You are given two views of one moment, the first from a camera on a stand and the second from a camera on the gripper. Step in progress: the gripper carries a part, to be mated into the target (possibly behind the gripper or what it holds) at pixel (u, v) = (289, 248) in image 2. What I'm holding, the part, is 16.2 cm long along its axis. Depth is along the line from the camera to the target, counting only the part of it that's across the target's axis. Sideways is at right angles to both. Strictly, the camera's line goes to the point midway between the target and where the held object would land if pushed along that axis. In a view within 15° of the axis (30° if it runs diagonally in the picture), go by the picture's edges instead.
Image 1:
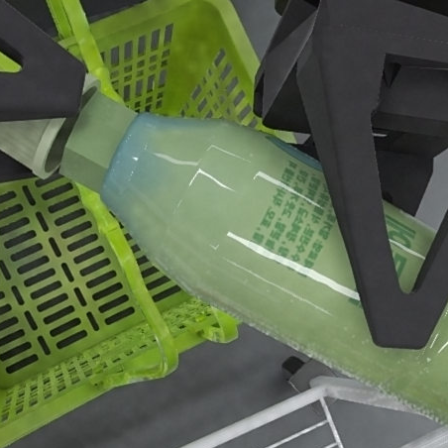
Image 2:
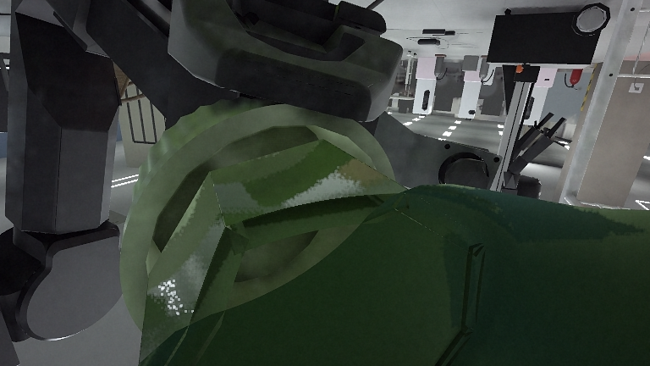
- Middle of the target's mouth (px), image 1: [70, 129]
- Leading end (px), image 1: [80, 134]
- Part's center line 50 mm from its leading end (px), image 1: [234, 219]
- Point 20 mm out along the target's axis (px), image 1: [131, 170]
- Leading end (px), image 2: [295, 262]
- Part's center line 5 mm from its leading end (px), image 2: [313, 293]
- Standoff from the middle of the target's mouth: 2.8 mm
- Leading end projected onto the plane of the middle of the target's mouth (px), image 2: [285, 249]
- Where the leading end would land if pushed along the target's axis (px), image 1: [71, 128]
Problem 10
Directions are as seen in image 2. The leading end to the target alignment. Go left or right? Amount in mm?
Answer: Right, 0.5 mm
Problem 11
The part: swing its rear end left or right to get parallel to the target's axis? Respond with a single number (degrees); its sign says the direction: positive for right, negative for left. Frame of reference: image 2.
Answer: 5
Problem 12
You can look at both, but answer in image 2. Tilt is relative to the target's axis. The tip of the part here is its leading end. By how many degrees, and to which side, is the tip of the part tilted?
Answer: 5° to the right
